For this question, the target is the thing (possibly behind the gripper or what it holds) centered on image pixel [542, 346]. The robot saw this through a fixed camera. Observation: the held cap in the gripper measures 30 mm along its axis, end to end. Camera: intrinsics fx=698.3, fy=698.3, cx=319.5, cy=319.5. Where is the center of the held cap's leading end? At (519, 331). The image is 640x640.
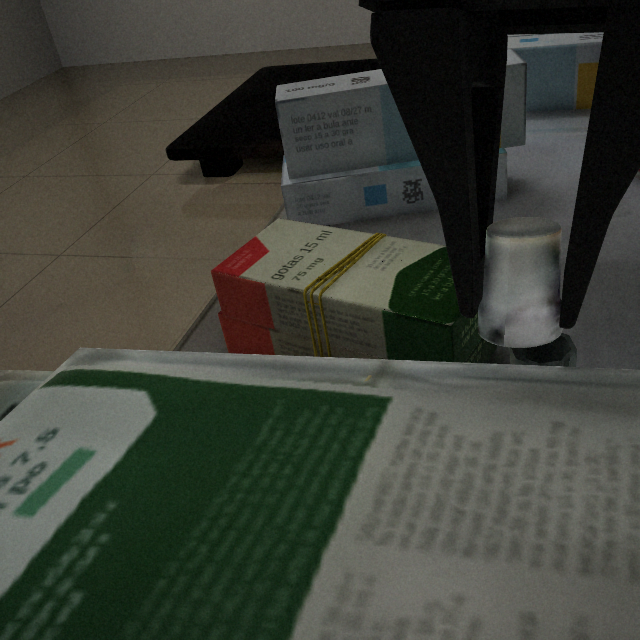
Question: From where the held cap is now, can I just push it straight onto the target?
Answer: No. Swing the held cap's upper end 10 deg toward the camera, pivoting on its bottom. Shift the held cap 6.1 mm right. Then slide it straight on.
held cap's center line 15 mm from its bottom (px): (521, 280)
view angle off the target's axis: 53 deg
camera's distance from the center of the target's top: 19.9 cm
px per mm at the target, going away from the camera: 2.2
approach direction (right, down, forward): [0.15, 0.81, 0.56]
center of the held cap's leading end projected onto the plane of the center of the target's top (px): (519, 345)
